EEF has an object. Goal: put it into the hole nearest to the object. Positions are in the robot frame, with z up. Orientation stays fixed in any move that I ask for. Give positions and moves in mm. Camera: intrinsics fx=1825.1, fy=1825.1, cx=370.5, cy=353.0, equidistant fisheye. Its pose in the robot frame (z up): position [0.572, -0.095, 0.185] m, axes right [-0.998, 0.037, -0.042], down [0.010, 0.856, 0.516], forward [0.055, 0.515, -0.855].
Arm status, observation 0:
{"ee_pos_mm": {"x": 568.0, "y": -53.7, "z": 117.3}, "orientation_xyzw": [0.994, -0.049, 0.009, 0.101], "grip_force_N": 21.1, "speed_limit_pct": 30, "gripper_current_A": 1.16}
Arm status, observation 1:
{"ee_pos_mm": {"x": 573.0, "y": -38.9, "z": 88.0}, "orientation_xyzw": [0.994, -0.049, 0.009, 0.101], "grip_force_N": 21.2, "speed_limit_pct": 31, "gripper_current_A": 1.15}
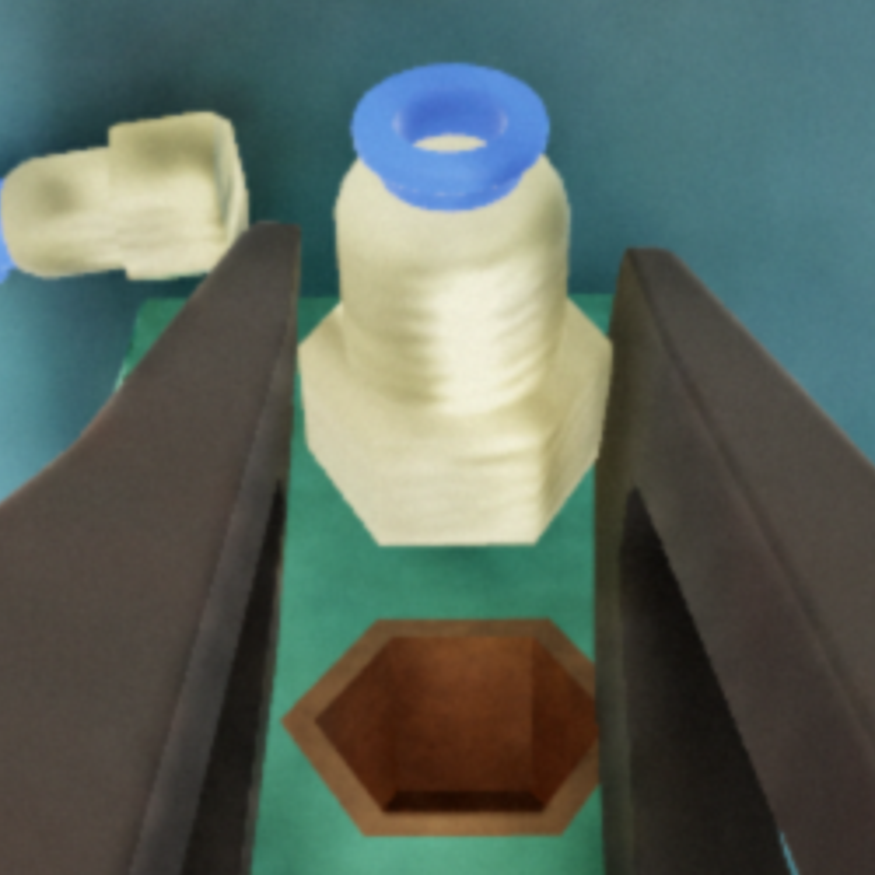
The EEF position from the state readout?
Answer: {"x": 573.0, "y": -38.9, "z": 88.0}
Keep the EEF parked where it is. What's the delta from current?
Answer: {"x": 0.0, "y": 0.0, "z": 0.0}
